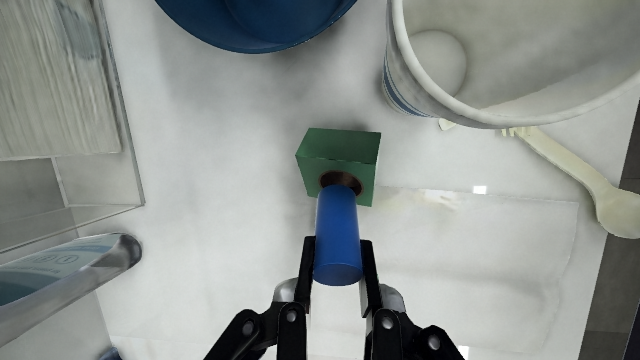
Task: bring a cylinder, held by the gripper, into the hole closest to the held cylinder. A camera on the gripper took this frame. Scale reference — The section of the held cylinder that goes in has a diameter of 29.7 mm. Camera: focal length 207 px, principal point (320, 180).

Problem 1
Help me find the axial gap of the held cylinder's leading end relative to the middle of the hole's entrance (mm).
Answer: 10 mm

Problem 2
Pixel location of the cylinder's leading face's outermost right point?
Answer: (355, 200)

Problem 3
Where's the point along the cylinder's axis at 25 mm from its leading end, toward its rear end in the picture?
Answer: (336, 224)

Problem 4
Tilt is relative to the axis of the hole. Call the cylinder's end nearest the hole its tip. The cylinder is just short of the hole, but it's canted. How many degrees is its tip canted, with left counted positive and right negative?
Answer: +12°

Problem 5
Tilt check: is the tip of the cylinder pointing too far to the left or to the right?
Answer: left

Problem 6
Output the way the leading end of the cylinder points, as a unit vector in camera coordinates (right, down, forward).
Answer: [0.05, -0.66, 0.75]

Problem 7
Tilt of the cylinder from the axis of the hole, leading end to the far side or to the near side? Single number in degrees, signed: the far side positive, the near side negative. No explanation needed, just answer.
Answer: 12

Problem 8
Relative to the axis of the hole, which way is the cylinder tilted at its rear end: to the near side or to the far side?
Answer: Near side

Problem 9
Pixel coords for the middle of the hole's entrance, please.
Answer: (340, 185)

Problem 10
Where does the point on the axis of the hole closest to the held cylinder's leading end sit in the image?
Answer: (337, 195)

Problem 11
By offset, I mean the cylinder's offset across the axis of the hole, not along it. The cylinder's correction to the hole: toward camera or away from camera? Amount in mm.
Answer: Toward camera, 4 mm.

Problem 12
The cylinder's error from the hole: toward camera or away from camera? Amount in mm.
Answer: Away from camera, 4 mm.

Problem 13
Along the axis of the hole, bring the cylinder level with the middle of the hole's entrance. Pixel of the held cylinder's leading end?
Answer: (339, 188)

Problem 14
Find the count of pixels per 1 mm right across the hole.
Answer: 1.3

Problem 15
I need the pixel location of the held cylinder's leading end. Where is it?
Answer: (336, 197)
